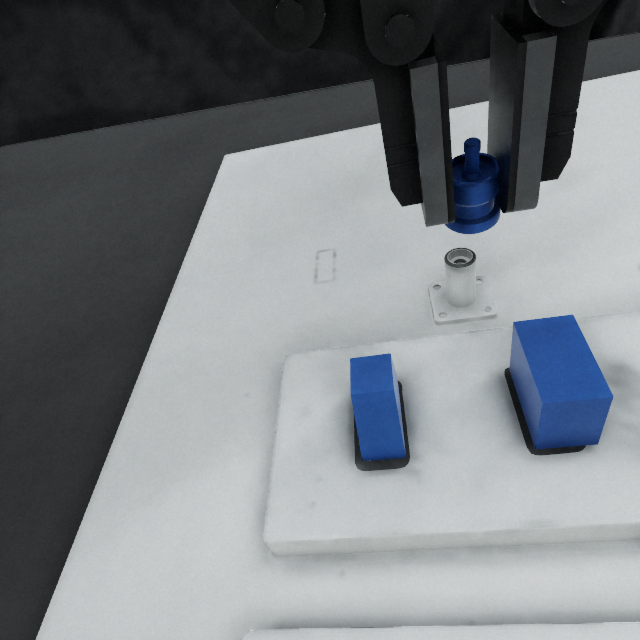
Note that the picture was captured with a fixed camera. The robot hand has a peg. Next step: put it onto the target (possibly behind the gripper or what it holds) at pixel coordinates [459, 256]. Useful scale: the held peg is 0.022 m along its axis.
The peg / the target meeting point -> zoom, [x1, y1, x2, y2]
[360, 70, 600, 310]
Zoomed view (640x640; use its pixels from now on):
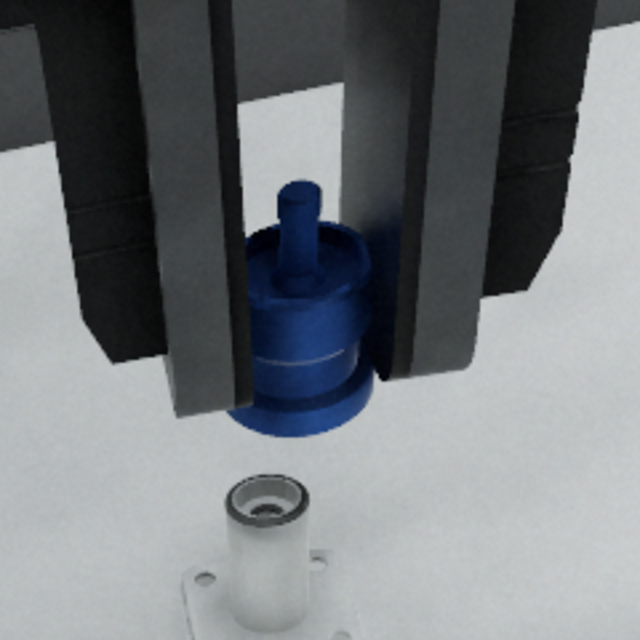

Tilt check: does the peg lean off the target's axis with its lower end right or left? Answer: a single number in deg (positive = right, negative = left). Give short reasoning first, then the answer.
Lower end at [295, 390]
20 mm back along its center line: [299, 211]
If it were straight, that would be at [293, 195]
The difference has a component of 5.1 px right
At about 12.21 px/mm, that's 5.1 / 12.21 = 0.4 mm
Its tail end leans asin(0.4 / 20) = 1° that way, so its lower end points left
Answer: -1

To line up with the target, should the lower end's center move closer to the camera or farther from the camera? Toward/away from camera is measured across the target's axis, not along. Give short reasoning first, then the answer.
Lower end at [295, 390], target at [266, 496]
Gap along the axis ≈ 11.0 mm
Pushed straight on, it lands at [296, 481]
Its miss has a component of 14.1 px farther from the camera
Scale that way ≈ 5.97 px/mm
Offset = 14.1 / 5.97 = 2.4 mm
Answer: Closer

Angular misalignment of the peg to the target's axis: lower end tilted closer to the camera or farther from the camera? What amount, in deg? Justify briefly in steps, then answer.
If it were straight, the peg would be seen about 56° from end-on
It's seen about 49° from end-on
Its tail end leans 56 - 49 = 7° closer to the camera, so its lower end points farther from the camera
Answer: Farther, 7°
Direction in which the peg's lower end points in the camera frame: [0.22, 0.61, 0.76]
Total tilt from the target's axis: 8°
